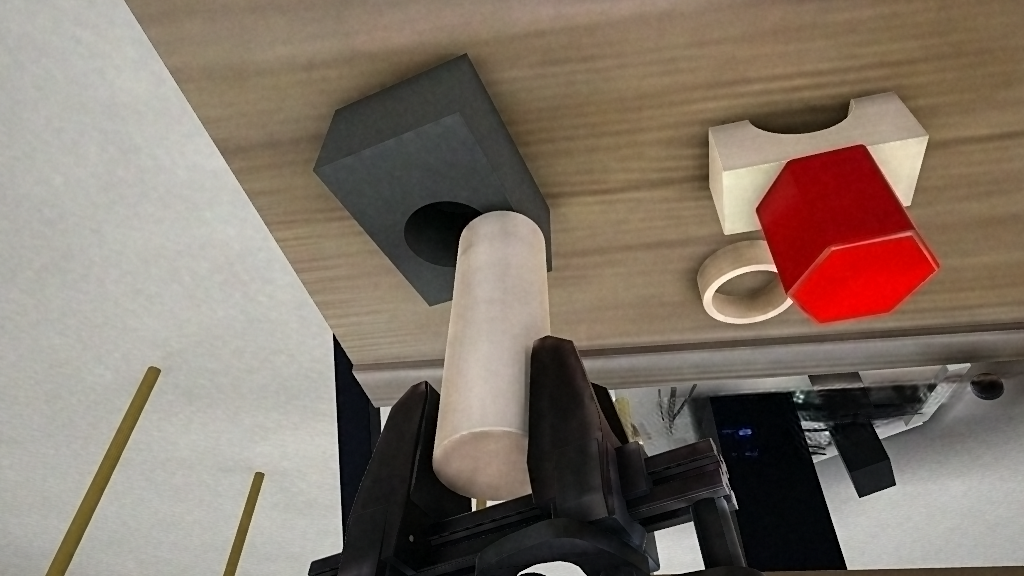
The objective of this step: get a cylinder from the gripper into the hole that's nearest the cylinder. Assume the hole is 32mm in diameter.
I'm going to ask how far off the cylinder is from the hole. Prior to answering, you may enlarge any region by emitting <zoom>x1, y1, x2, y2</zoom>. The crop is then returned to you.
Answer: <zoom>240, 20, 760, 540</zoom>
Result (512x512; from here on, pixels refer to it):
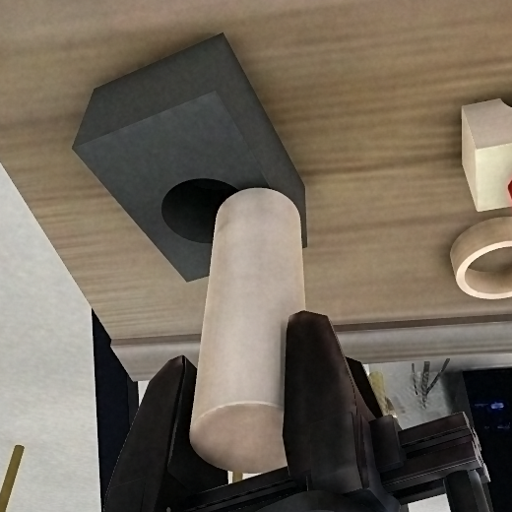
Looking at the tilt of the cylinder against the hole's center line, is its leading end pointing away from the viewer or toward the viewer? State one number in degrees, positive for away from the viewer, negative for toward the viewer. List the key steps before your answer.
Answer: Leading end at (258, 221)
50 mm back along its center line: (253, 324)
If it were straight, that would be at (253, 340)
The difference has a component of 14.5 px toward the viewer
At about 1.98 px/mm, that's 14.5 / 1.98 = 7.3 mm
Its tail end leans asin(7.3 / 50) = 8° that way, so its leading end points away from the viewer
So: 8
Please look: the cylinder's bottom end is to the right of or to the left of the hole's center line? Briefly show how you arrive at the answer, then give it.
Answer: Leading end at (258, 221), hole at (206, 212)
Gap along the axis ≈ 3.3 mm
Pushed straight in, it lands at (258, 215)
Its miss has a component of 51.9 px to the right
Scale that way ≈ 2.83 px/mm
Offset = 51.9 / 2.83 = 18.3 mm
So: right
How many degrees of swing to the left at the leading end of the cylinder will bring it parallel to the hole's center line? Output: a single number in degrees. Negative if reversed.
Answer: 1
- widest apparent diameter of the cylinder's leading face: 84 px
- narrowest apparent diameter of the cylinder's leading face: 67 px
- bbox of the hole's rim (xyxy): [161, 178, 251, 243]
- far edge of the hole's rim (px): (205, 243)
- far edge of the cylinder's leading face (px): (254, 254)
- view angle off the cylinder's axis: 36°
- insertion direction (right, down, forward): [0.01, -0.75, 0.66]
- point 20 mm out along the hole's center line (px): (201, 254)
